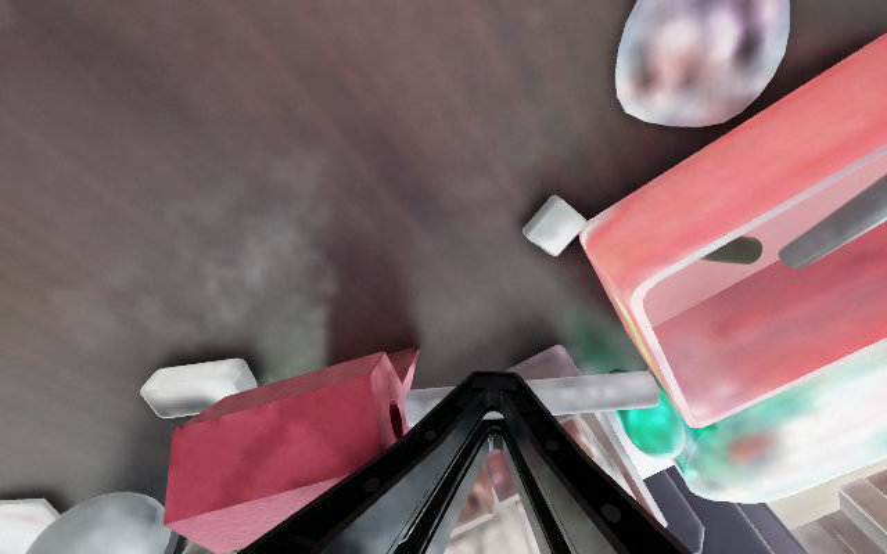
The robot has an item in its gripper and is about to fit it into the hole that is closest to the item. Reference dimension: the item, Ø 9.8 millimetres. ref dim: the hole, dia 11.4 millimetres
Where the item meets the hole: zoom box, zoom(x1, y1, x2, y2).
zoom(340, 350, 480, 490)
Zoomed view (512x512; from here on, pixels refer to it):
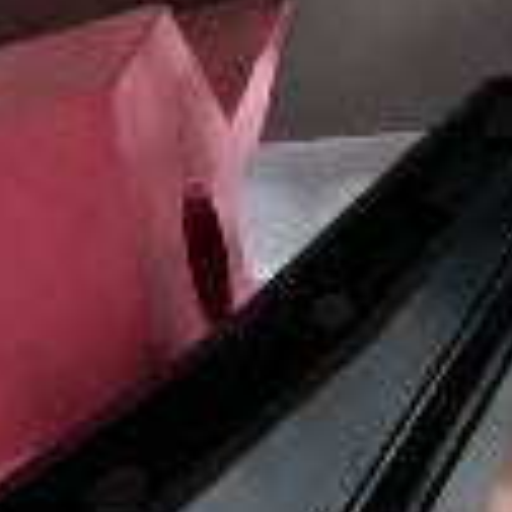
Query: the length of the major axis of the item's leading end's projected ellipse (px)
130
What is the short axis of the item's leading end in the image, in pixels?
19
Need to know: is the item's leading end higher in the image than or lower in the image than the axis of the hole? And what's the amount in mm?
2 mm higher
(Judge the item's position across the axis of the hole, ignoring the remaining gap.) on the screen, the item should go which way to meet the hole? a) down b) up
a
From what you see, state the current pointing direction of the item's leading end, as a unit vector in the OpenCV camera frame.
[-1.00, 0.09, 0.03]
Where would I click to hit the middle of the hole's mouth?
[208, 255]
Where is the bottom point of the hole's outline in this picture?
[223, 335]
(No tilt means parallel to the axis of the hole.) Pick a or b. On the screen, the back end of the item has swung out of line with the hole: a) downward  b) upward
a
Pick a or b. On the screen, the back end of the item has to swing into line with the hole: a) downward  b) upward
b
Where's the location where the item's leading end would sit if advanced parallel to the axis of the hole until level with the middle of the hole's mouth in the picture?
[213, 220]
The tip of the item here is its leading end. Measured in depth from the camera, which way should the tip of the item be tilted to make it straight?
Away from the camera
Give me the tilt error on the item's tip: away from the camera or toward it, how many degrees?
Toward the camera, 4°
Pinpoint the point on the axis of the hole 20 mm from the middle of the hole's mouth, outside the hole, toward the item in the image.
[457, 185]
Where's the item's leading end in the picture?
[246, 211]
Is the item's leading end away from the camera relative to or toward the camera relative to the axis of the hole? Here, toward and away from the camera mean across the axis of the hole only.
Away
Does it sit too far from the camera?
Yes.
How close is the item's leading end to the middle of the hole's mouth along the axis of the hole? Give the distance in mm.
3 mm
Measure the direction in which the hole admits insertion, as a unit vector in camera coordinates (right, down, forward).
[-0.96, 0.28, 0.04]
